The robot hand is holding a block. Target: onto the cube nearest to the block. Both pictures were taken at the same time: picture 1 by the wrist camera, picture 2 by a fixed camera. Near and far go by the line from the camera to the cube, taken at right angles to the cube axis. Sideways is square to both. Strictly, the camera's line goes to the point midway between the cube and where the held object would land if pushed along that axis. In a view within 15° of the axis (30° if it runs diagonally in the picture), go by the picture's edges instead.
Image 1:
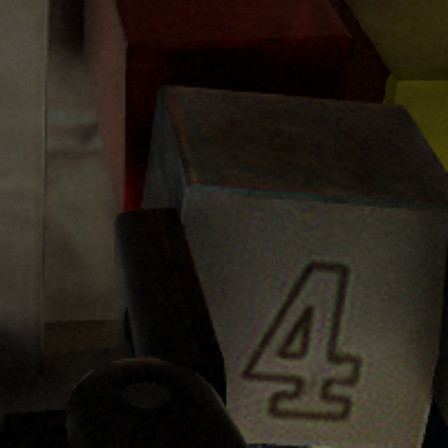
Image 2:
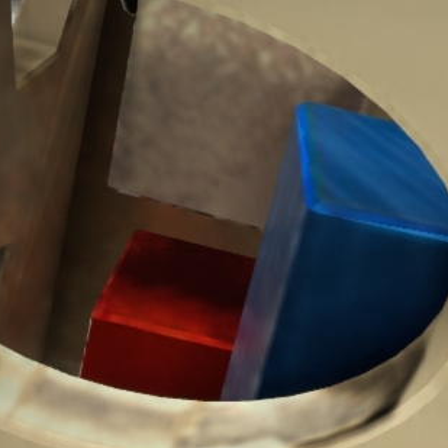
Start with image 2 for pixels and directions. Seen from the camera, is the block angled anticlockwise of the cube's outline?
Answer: No
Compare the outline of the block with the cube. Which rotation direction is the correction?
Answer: Counterclockwise
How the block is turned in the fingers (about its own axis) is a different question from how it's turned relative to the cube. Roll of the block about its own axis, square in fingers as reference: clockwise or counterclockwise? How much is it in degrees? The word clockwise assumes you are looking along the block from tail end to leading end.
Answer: Clockwise, 7.6 degrees
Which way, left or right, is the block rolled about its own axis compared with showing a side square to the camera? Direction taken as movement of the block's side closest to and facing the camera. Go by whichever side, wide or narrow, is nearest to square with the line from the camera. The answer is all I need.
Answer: Left
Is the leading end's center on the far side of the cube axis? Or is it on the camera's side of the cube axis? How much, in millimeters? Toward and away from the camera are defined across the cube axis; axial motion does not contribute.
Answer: 0 mm
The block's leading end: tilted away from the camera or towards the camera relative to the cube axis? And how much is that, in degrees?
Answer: Towards, 3.3 degrees
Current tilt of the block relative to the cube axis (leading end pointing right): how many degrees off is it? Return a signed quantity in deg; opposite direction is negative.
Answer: 1.5
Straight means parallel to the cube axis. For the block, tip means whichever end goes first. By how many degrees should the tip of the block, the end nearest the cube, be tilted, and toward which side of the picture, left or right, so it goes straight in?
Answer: 1.5° to the left
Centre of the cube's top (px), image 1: (237, 144)
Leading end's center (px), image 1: (264, 207)
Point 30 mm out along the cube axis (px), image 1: (285, 266)
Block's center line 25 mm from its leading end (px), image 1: (304, 312)
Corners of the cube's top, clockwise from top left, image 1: (125, 44), (356, 36), (341, 237), (123, 247)
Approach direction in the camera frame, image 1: [-0.07, -0.41, 0.91]
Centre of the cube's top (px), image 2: (211, 289)
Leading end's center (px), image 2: (238, 187)
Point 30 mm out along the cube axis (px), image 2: (259, 99)
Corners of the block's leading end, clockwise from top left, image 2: (103, 190), (168, 136), (349, 186), (325, 250)
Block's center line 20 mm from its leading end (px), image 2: (269, 50)
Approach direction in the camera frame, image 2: [-0.28, 0.89, 0.37]
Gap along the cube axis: 17 mm
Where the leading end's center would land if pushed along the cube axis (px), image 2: (213, 289)
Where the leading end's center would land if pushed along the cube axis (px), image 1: (239, 143)
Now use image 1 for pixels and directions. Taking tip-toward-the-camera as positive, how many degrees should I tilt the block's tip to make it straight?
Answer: 3.6 degrees
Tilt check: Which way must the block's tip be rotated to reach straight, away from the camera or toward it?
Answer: The tip must be rotated 3.6° toward the camera.
